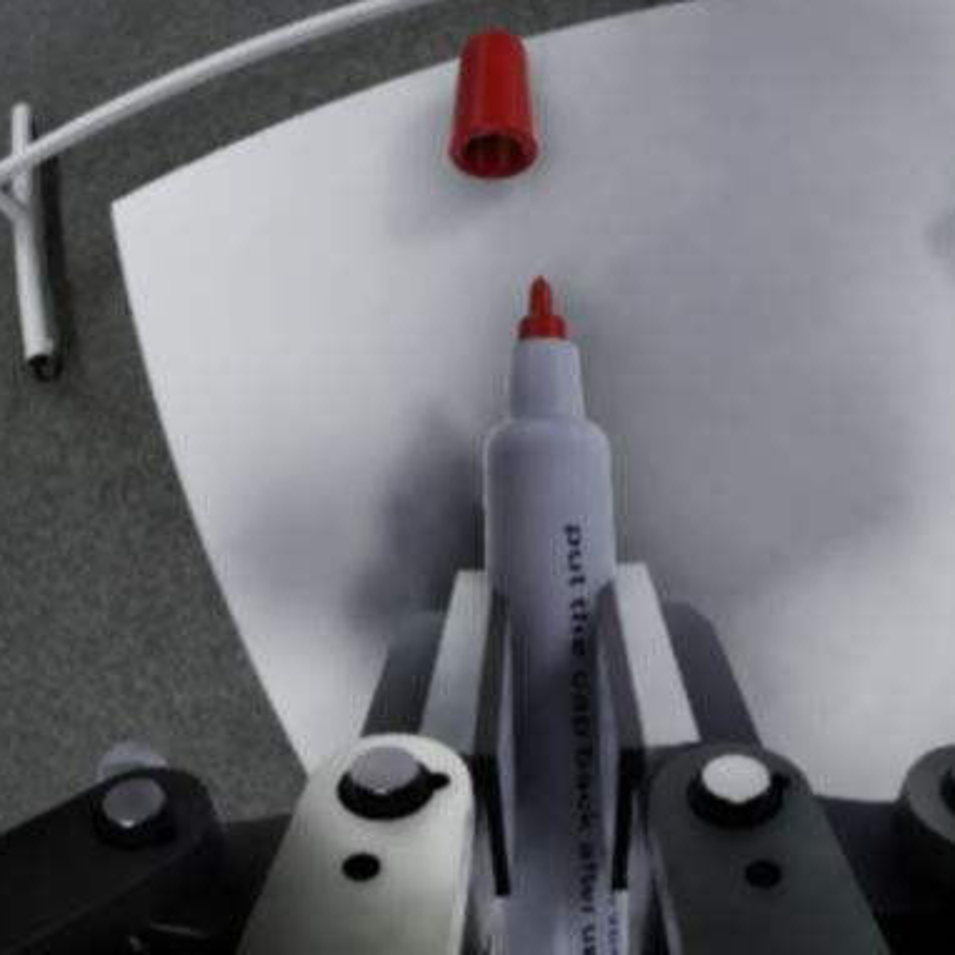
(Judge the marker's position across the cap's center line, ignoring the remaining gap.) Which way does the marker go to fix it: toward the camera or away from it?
Away from the camera, 6.7 mm.
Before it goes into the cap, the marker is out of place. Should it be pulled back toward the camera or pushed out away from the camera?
Pushed out
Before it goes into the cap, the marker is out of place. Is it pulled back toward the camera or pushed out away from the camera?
Pulled back
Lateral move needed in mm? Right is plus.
-7.1 mm
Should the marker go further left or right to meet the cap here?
left
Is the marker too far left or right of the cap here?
right
